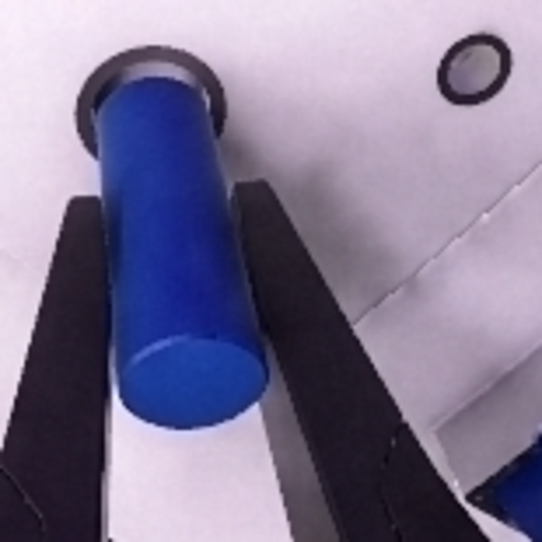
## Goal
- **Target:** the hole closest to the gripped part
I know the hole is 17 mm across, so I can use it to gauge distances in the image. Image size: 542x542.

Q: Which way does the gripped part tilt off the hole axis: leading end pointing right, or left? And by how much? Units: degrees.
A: 2° right
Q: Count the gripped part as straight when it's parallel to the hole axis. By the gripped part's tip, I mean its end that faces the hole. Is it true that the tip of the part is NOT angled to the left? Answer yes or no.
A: yes
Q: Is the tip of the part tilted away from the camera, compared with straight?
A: No
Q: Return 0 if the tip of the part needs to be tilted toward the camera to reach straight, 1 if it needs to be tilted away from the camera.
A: 1
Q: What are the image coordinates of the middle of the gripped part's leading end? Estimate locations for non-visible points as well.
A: (153, 121)
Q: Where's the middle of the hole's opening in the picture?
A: (151, 114)
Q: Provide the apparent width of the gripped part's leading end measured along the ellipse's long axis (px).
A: 114
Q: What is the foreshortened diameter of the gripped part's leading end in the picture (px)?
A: 91
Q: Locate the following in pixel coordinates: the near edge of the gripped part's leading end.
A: (143, 75)
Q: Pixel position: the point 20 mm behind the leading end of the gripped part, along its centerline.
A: (166, 213)
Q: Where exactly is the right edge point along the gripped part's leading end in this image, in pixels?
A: (209, 111)
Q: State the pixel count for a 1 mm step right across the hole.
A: 7.0
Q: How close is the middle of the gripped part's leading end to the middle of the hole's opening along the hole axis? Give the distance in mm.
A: 3.1 mm
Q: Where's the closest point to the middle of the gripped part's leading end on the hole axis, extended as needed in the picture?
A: (153, 124)
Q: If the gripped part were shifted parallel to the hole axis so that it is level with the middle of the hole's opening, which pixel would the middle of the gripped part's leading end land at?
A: (151, 111)
